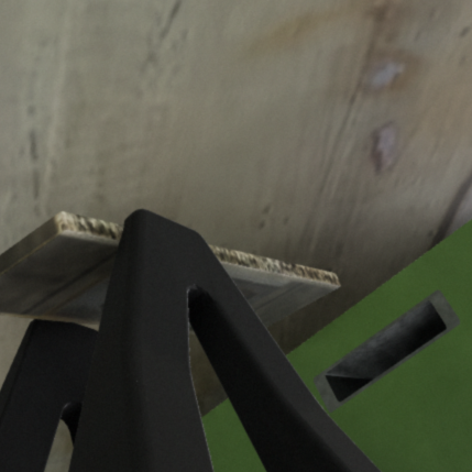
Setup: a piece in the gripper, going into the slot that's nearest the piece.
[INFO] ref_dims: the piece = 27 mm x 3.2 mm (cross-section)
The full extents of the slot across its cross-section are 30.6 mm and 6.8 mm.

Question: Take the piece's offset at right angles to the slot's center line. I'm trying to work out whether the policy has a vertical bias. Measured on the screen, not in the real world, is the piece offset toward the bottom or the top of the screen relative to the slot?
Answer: Top

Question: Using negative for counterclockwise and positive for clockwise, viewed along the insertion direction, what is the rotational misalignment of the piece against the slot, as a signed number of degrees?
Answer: +7°

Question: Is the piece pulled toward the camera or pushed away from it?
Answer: pushed

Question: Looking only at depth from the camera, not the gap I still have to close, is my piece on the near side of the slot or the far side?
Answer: It's on the far side.

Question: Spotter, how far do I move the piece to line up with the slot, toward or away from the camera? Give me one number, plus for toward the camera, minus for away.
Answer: +14.8 mm

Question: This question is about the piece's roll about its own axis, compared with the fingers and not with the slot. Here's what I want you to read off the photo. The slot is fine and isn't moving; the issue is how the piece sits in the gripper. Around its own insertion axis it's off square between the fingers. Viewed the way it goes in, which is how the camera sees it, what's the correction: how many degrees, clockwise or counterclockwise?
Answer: 4 degrees counterclockwise

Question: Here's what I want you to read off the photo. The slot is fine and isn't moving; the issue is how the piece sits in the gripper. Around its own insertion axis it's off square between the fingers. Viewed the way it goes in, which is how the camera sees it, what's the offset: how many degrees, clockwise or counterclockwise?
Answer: 4 degrees clockwise

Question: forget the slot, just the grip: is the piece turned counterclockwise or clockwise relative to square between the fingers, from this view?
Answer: clockwise
